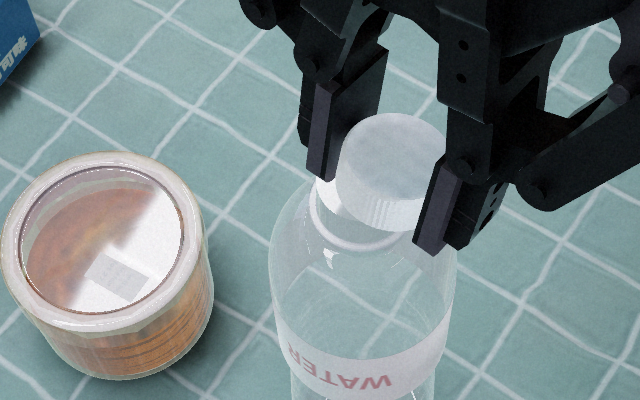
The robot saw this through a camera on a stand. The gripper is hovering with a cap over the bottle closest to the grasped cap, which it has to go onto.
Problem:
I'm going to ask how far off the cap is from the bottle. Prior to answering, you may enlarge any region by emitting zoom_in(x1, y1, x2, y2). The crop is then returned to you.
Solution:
zoom_in(260, 70, 500, 310)
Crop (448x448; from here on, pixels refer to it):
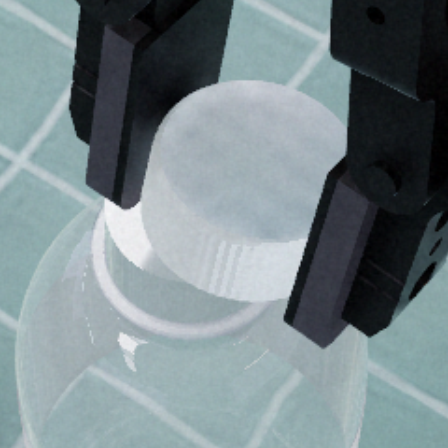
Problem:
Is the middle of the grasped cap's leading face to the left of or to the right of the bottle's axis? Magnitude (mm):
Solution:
right, 7.8 mm
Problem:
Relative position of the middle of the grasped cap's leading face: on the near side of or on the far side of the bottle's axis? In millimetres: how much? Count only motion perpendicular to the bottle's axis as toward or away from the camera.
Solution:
near side, 4.6 mm
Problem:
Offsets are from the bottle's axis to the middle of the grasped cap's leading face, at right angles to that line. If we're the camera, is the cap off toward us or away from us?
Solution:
toward us
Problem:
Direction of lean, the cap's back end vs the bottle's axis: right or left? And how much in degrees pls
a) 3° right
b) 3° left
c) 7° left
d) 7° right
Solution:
d
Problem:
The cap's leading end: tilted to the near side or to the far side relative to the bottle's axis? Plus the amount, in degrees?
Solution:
near side, 8°
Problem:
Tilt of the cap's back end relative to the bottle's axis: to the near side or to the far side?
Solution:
far side
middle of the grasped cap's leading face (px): (244, 216)
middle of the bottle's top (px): (190, 204)
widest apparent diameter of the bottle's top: 177 px
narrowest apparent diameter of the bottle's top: 152 px
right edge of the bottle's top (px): (279, 205)
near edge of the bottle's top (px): (188, 282)
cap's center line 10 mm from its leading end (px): (254, 174)
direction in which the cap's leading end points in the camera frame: [-0.10, 0.58, 0.81]
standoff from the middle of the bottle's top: 4.8 mm
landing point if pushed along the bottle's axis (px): (243, 232)
